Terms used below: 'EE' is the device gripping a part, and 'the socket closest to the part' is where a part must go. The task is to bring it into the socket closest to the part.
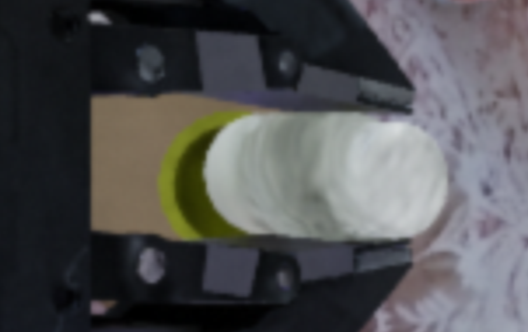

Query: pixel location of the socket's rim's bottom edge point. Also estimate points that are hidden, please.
(237, 247)
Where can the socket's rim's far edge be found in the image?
(300, 189)
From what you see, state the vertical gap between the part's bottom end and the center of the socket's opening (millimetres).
25.1 mm
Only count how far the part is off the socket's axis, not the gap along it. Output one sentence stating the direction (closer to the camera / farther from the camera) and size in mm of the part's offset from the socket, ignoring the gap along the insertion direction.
The part is 9.4 mm closer to the camera.
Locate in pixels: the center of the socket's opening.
(241, 185)
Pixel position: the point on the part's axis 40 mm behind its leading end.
(392, 180)
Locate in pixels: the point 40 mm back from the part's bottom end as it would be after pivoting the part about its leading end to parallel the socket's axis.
(386, 182)
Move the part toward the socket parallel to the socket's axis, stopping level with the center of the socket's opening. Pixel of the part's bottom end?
(200, 170)
